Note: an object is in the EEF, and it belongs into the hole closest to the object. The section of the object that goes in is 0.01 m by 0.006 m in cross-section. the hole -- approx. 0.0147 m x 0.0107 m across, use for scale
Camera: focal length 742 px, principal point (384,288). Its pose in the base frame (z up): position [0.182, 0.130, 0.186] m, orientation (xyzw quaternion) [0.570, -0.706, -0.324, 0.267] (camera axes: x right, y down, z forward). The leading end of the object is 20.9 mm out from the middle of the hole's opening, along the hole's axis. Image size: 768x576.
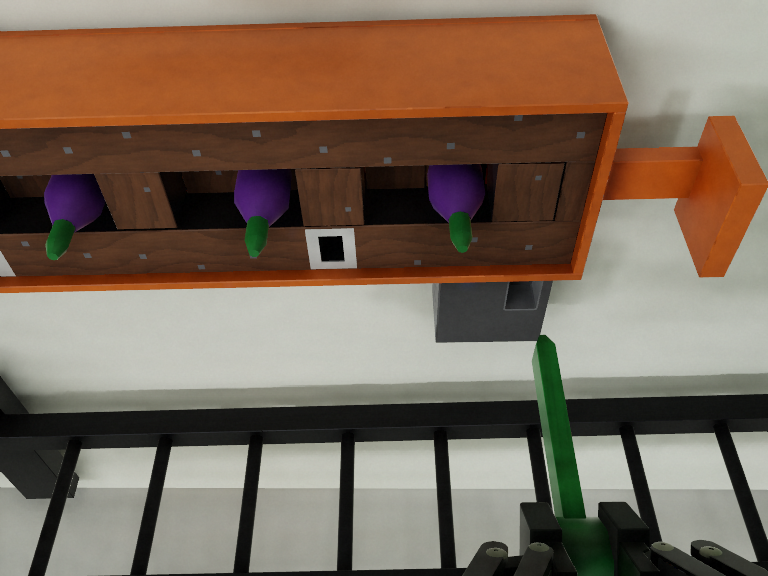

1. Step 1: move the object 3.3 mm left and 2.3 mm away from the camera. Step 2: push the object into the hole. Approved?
Yes. It's already straight, so go ahead.
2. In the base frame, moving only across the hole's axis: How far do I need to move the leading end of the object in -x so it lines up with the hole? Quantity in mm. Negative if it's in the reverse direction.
2.5
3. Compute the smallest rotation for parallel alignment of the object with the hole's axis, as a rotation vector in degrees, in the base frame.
[1, 0, 0]
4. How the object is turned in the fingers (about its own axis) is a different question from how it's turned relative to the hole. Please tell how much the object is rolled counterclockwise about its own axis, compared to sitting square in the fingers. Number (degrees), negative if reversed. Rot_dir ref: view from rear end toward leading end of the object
0
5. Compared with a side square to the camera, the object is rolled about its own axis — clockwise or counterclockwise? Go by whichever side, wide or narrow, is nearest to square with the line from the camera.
clockwise
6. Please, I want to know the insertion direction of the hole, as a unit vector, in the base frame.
[0.00, 0.00, -1.00]
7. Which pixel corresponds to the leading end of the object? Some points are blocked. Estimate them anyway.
(541,339)
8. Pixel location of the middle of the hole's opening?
(523,295)
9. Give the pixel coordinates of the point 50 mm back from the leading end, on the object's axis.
(565,487)
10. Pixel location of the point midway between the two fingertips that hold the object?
(572,536)
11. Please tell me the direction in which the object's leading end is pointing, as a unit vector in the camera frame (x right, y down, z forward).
[0.00, -0.77, 0.64]
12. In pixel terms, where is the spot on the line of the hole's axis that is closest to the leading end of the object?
(531,345)
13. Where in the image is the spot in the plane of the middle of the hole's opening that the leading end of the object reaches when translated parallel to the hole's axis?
(532,289)
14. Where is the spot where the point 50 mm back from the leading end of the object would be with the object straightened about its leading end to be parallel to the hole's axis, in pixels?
(567,487)
